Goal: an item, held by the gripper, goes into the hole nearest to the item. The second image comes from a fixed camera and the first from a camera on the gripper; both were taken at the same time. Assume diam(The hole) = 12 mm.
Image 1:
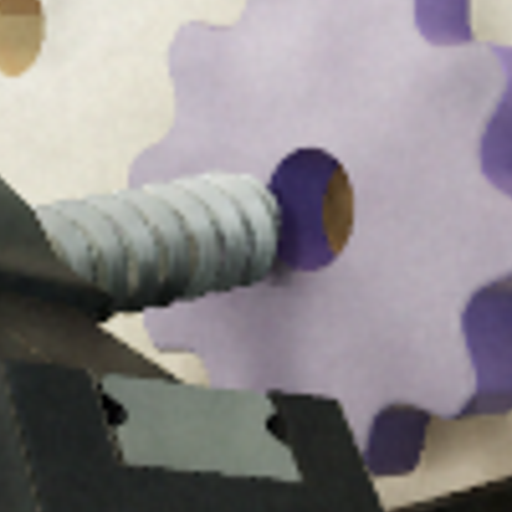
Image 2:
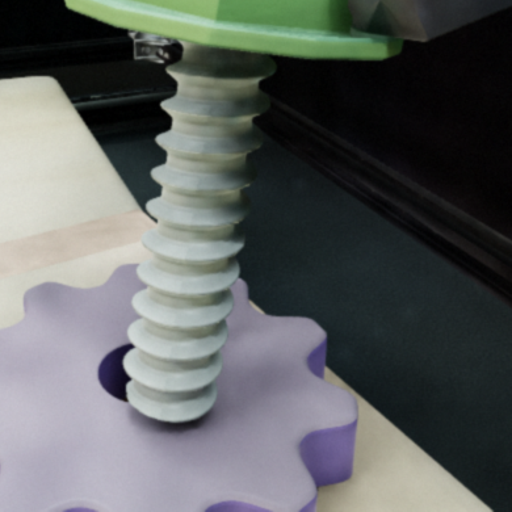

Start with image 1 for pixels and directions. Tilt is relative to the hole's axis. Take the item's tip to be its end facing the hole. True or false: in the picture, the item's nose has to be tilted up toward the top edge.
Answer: False
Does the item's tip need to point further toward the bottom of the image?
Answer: Yes
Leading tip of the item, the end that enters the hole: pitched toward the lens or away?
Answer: Away
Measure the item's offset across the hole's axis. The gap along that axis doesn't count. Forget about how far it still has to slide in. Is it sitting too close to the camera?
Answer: No
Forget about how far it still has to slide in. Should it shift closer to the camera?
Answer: Yes
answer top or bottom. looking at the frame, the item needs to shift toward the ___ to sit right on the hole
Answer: top
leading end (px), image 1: (244, 227)
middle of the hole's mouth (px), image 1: (307, 209)
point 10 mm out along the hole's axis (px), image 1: (234, 206)
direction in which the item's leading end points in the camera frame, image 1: [0.72, -0.09, 0.69]
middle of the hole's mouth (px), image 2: (144, 370)
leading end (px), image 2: (169, 398)
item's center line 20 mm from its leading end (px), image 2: (194, 246)
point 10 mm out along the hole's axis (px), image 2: (143, 303)
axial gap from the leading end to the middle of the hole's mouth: 1 mm
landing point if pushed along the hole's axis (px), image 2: (169, 407)
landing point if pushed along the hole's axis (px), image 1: (253, 227)
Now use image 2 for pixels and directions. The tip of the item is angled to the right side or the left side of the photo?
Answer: It is angled to the left side.
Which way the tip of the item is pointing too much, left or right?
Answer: It points too much to the left.
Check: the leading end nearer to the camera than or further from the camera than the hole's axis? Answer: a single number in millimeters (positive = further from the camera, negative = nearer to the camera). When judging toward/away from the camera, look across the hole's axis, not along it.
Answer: -7
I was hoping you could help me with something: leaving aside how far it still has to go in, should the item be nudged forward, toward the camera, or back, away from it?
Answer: back
